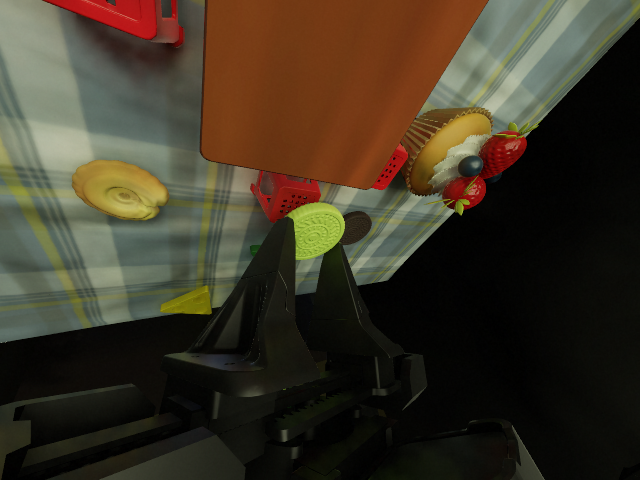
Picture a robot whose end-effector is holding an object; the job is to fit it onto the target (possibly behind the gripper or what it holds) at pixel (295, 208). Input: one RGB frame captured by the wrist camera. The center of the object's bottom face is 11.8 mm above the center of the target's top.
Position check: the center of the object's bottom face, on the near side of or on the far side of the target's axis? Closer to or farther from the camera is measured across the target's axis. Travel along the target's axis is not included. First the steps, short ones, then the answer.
Leading end at (309, 229), target at (295, 208)
Gap along the axis ≈ 11.8 mm
Pushed straight on, it lands at (303, 217)
Its miss has a component of 11.9 px to the far side
Scale that way ≈ 1.11 px/mm
Offset = 11.9 / 1.11 = 10.7 mm
Answer: far side
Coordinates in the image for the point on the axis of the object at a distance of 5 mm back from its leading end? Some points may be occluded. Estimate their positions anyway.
(311, 235)
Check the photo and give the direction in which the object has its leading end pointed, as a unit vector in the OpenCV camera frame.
[-0.35, -0.73, 0.59]
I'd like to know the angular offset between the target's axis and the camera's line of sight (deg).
43 deg
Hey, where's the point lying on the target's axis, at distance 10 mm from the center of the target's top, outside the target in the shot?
(299, 218)
